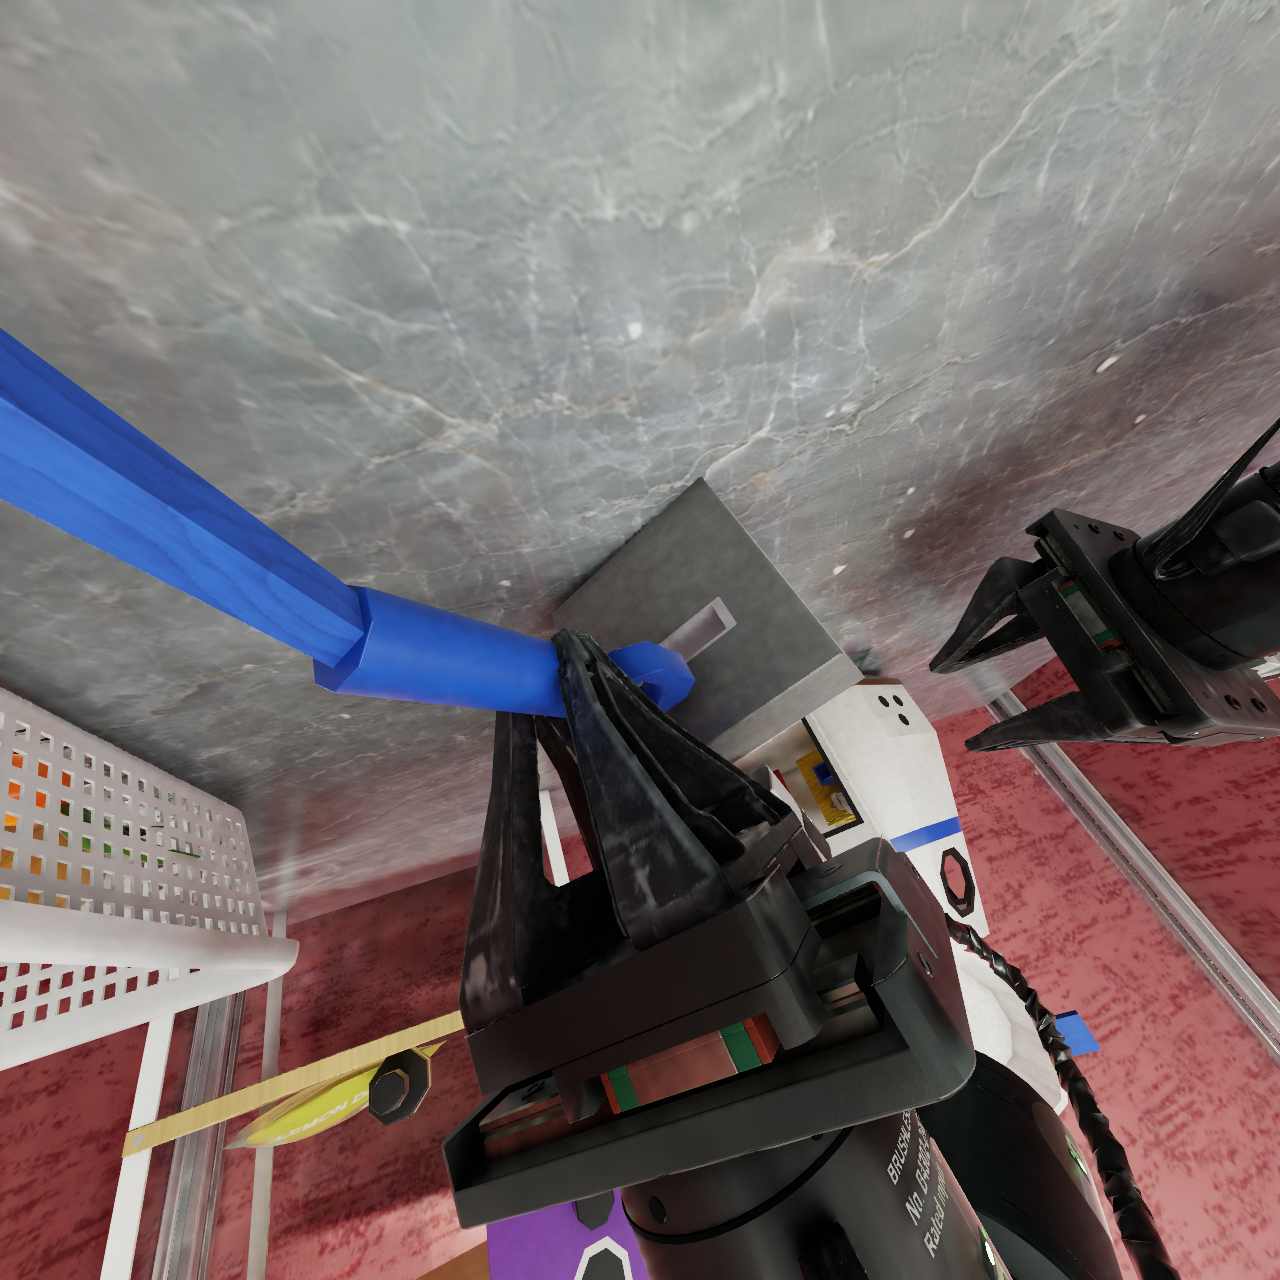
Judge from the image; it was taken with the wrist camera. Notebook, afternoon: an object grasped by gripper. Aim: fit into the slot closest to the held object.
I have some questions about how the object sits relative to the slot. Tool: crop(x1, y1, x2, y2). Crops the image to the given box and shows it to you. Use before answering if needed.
crop(220, 200, 870, 850)
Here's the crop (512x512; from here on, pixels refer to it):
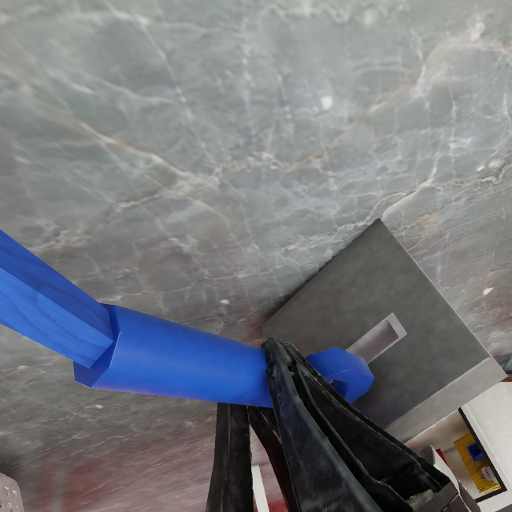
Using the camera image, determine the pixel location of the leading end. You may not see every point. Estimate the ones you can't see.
(344, 394)
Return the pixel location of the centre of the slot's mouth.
(360, 353)
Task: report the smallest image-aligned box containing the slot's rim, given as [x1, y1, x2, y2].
[326, 319, 399, 386]
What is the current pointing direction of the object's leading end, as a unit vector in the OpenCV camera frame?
[0.53, 0.21, 0.82]
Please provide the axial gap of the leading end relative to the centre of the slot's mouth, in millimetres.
5.5
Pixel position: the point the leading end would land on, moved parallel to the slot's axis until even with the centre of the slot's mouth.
(350, 396)
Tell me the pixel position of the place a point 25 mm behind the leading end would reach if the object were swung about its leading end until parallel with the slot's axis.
(313, 383)
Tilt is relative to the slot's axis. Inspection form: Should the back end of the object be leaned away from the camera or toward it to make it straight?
The back end should be leaned 6° away from the camera.
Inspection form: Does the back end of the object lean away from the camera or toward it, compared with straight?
The back end leans 6° toward the camera.
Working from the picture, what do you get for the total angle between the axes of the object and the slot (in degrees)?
7
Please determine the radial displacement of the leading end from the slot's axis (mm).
23.2
